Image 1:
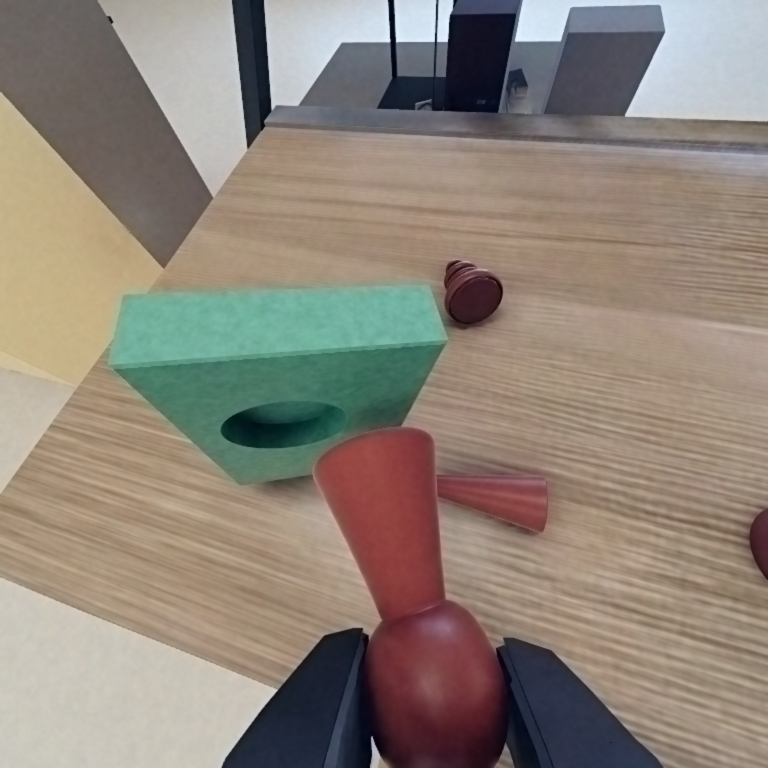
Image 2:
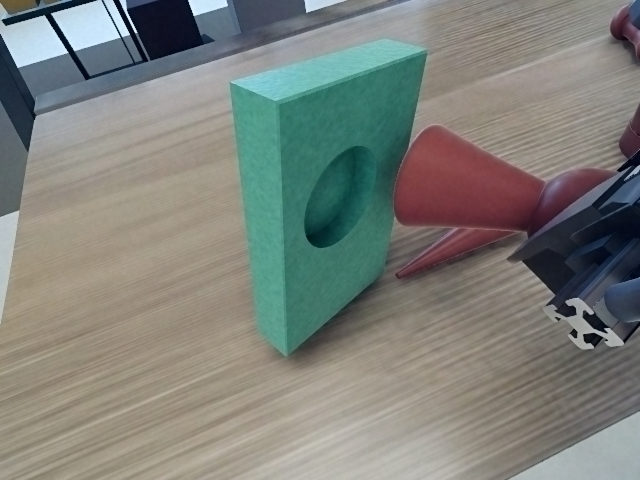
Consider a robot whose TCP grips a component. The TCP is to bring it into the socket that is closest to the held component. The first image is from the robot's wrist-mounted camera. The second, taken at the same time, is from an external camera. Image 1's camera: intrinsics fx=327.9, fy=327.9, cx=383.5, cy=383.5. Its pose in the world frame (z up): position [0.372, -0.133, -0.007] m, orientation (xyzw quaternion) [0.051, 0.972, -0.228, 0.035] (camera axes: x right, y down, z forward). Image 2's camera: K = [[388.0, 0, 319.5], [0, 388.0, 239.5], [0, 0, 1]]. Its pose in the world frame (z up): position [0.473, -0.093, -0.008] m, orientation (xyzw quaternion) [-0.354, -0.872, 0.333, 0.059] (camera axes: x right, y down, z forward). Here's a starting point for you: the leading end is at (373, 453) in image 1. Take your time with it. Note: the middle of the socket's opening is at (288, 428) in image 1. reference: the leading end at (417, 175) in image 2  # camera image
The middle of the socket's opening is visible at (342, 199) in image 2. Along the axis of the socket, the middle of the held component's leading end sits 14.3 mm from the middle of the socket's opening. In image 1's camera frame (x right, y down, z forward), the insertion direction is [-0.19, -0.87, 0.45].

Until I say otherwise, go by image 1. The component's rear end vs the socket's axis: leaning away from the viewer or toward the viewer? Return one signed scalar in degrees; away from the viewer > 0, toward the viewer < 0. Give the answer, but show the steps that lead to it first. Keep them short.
If it were straight, the component would be seen about 75° from end-on
It's seen about 70° from end-on
Its rear end leans 75 - 70 = 5° toward the viewer, so its leading end points away from the viewer
=> -5
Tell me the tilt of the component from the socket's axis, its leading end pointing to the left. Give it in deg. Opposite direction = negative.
4
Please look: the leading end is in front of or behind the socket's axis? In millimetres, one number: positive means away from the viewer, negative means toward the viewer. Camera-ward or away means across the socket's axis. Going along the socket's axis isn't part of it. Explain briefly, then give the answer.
Image 1: leading end at (373, 453), socket at (288, 428)
Image 2: leading end at (417, 175), socket at (342, 199)
Let g be the gap along the axis, d the offset away from image 1's camera, and s the offset to the right in image 1
s ≈ 26.0 mm
In image 1 it looks 10.7 mm out along the axis: 0.93 g + 0.37 d - 0.05 s = 10.7
In image 2 it looks -20.8 mm across the axis (down is positive): 0.73 d - 0.69 s = -20.8
Solving: g = 14.5 mm, d = -3.9 mm
=> -3.9
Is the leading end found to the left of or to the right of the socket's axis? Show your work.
Leading end at (373, 453), socket at (288, 428)
Gap along the axis ≈ 14.3 mm
Pushed straight in, it lands at (366, 412)
Its miss has a component of 79.3 px to the right
Scale that way ≈ 3.05 px/mm
Offset = 79.3 / 3.05 = 26.0 mm
=> Right
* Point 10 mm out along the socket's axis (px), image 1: (289, 457)
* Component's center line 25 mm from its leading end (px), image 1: (396, 537)
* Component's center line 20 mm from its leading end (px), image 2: (469, 190)
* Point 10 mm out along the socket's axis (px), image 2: (364, 210)
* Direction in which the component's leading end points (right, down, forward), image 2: [-0.77, -0.35, 0.53]
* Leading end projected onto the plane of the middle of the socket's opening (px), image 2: (386, 161)
